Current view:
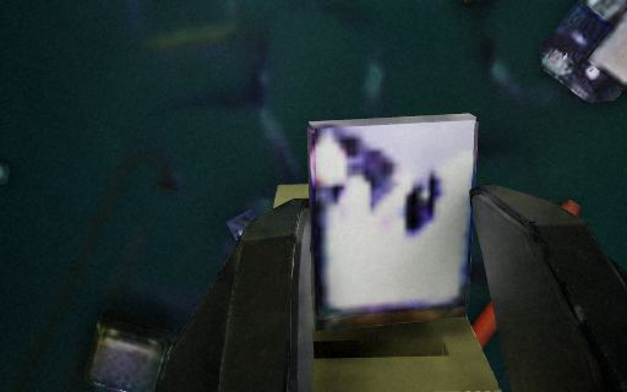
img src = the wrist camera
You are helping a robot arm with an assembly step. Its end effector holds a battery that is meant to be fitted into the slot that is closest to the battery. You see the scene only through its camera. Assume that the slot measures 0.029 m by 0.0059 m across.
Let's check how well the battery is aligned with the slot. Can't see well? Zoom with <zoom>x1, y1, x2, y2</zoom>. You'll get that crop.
<zoom>160, 12, 540, 392</zoom>
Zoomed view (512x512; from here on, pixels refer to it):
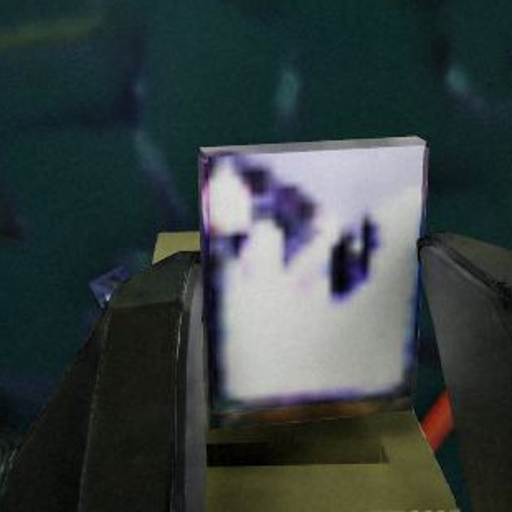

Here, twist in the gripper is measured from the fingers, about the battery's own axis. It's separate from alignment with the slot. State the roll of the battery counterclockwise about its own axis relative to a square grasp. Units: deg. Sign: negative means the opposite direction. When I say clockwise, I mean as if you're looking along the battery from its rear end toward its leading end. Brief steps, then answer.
Across its leading end, its midline runs from (207, 423) to (408, 404)
Square in the fingers, that would run from (206, 415) to (413, 412)
So it's rolled about 9° counterclockwise
=> 9

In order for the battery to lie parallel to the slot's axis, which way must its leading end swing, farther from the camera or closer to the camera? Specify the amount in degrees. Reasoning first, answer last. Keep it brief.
If it were straight, the battery would be seen about 61° from end-on
It's seen about 61° from end-on
Its rear end leans 61 - 61 = 0°
=> 0°

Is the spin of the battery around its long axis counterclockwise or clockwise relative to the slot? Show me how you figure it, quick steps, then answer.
Across its leading end, its midline runs from (207, 423) to (408, 404)
Matched to the slot, that would run from (206, 416) to (412, 412)
So it's rolled about 9° counterclockwise
=> Counterclockwise
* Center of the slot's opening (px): (279, 453)
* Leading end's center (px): (309, 414)
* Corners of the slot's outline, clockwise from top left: (173, 444), (381, 439), (390, 463), (172, 467)
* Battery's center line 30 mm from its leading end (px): (312, 194)
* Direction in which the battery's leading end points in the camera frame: [0.02, 0.95, 0.30]
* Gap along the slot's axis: 6.5 mm
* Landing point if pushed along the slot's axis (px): (309, 457)
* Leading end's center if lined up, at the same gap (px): (279, 410)
